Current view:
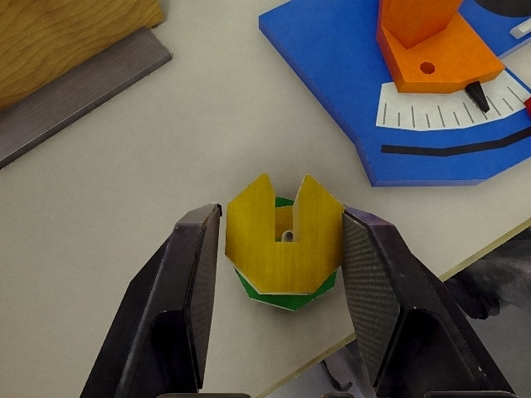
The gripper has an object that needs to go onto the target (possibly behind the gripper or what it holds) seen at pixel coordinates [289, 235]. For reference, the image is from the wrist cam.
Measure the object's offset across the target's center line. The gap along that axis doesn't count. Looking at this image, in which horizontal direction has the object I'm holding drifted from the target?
To the left.

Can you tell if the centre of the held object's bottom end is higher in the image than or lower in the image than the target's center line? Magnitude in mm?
6 mm lower

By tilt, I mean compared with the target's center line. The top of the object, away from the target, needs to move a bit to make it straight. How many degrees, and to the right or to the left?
4° to the left

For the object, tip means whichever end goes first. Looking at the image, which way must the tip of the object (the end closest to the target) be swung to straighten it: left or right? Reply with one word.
right

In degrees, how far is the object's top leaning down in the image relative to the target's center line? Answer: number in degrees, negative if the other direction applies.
2

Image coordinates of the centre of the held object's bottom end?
(282, 238)

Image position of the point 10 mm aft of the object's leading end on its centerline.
(285, 232)

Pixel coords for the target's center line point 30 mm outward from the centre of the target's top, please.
(294, 213)

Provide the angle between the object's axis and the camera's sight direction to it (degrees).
13

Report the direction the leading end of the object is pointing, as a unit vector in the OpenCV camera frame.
[-0.06, 0.31, 0.95]

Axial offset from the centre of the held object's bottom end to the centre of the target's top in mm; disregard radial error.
Unclear from nearly end-on: about 8 to 23 mm. A look from the side would help.

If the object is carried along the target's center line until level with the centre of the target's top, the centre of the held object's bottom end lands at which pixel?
(280, 250)
